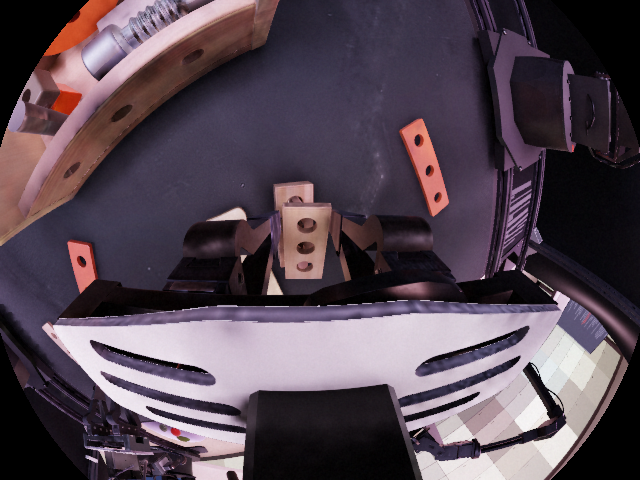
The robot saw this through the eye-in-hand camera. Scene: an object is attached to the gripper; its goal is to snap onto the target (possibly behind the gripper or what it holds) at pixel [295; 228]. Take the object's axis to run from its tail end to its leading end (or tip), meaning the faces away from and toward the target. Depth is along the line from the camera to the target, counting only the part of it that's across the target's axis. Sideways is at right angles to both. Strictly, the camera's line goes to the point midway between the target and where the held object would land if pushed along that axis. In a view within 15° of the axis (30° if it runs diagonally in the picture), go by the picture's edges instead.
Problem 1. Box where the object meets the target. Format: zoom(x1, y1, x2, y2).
zoom(210, 150, 410, 350)
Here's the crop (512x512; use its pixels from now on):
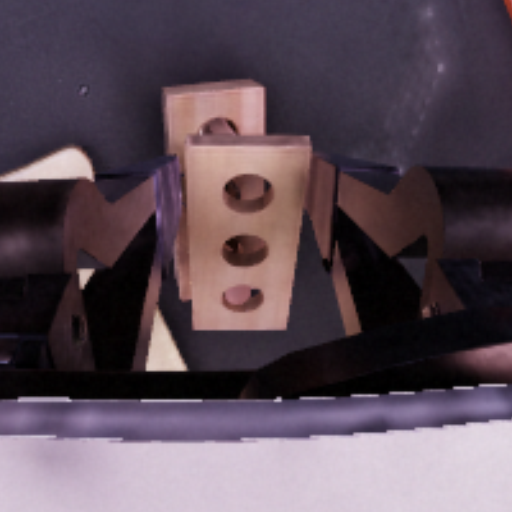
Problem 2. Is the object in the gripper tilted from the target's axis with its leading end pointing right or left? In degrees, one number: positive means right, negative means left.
19
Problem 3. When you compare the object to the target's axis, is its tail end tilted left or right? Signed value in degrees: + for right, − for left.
-19
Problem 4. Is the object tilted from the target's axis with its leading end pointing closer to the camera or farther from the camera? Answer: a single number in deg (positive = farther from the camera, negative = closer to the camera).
-11
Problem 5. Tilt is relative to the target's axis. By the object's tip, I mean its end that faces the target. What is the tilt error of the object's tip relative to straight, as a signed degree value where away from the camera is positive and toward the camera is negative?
-11°
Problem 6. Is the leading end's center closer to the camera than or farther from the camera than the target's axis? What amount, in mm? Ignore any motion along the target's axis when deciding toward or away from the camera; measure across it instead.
0.5 mm farther
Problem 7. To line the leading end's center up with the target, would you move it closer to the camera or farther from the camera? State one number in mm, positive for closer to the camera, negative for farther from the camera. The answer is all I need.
0.5
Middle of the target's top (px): [220, 200]
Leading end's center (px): [242, 239]
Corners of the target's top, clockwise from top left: [165, 94], [265, 85], [266, 288], [181, 302]
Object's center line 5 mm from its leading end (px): [243, 252]
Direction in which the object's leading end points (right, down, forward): [-0.08, -0.70, 0.71]
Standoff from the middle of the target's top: 26.5 mm
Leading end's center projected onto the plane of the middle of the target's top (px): [220, 201]
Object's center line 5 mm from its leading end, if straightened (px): [247, 247]
